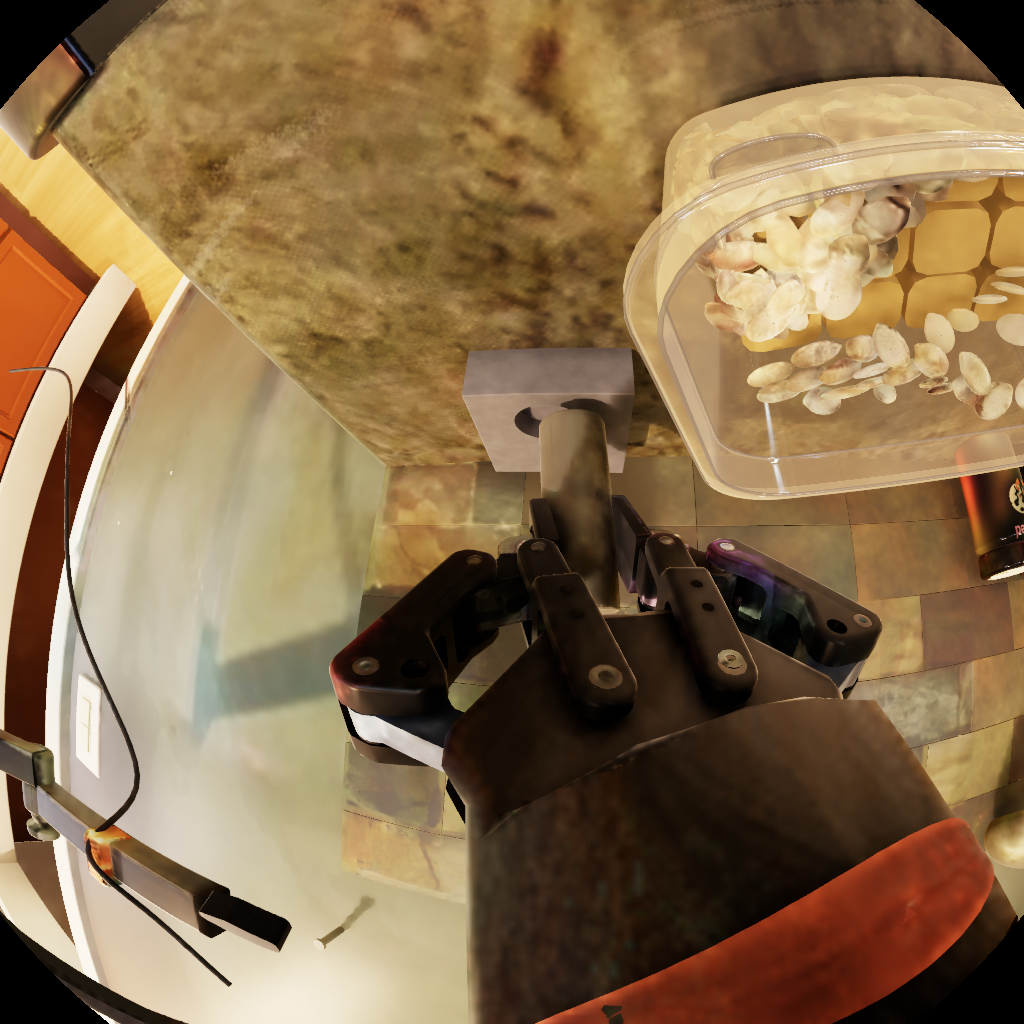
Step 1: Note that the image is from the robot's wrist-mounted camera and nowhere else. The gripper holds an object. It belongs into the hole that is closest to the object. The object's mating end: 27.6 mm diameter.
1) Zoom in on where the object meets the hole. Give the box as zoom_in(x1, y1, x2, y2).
zoom_in(430, 340, 710, 620)
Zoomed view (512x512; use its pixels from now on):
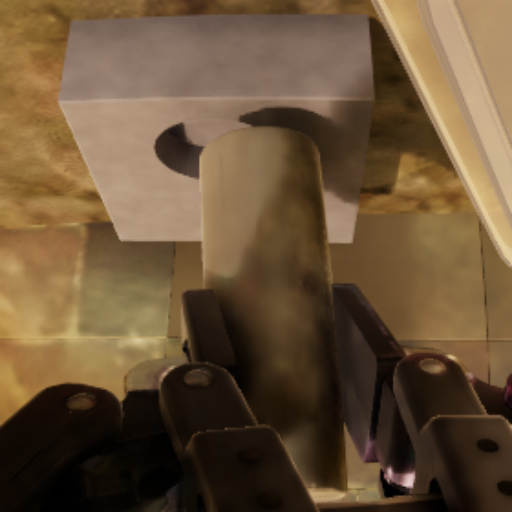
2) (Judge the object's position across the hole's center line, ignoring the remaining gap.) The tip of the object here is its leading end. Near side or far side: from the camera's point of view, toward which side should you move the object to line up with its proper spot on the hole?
Far side
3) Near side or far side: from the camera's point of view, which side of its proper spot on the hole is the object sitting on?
Near side
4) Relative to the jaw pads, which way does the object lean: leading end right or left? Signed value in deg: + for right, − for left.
2
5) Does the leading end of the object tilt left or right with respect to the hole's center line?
Left
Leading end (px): (259, 156)
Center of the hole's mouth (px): (215, 151)
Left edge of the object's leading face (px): (198, 158)
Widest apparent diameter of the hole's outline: 123 px
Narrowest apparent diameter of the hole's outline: 62 px
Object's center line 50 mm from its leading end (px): (272, 366)
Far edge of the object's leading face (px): (256, 185)
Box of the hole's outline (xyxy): [154, 118, 277, 181]
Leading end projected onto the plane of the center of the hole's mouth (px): (259, 129)
